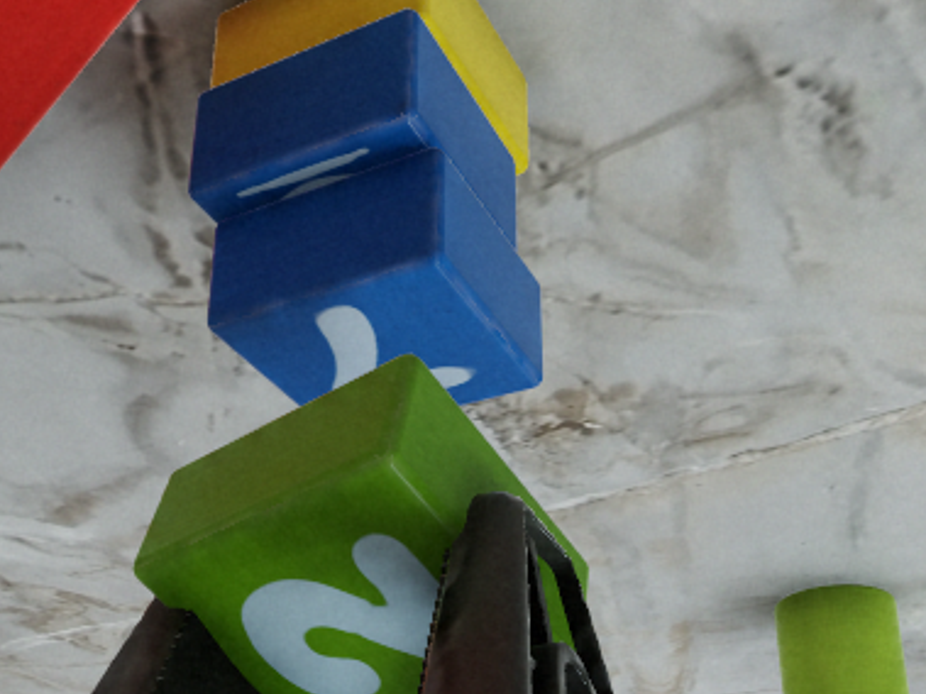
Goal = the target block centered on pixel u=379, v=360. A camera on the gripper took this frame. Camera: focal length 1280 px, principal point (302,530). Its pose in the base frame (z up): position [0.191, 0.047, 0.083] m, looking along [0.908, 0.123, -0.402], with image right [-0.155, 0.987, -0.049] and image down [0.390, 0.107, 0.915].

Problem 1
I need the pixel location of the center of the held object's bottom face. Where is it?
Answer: (379,515)

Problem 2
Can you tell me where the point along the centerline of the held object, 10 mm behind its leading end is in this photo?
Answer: (359,593)

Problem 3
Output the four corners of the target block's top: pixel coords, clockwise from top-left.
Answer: (200,331), (437,256), (549,388), (335,441)

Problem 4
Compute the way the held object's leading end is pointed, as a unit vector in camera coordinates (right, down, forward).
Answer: [0.21, -0.69, 0.69]

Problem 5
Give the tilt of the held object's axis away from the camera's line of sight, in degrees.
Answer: 45

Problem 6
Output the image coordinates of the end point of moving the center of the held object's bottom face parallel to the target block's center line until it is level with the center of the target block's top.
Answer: (385,294)

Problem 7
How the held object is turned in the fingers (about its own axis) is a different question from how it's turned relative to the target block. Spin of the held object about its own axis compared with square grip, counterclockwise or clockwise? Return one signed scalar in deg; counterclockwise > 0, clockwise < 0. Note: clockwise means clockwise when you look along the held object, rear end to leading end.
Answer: 11

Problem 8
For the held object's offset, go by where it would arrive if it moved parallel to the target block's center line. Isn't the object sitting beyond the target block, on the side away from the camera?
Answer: No

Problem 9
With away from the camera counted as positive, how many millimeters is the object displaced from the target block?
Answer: -13 mm

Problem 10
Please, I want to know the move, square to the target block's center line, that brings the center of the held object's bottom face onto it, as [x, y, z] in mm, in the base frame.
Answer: [12.6, 2.1, 0.0]

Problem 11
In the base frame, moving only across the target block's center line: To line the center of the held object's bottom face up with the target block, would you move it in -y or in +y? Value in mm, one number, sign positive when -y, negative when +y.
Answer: -2

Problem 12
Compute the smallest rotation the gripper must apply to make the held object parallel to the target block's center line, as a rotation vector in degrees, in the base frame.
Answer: [-13, 19, 0]

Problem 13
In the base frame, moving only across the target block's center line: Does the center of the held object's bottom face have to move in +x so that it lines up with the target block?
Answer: yes

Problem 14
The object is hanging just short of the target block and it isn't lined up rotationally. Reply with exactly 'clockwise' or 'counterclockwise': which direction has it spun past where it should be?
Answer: counterclockwise

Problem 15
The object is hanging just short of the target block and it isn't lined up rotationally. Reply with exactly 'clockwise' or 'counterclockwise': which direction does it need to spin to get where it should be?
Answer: clockwise

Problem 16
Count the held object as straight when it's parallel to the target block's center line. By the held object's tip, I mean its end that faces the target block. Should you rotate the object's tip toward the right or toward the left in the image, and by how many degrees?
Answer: Toward the left, 9°

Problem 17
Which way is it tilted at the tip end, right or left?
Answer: right

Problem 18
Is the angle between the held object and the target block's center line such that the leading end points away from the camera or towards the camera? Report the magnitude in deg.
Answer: 22° away
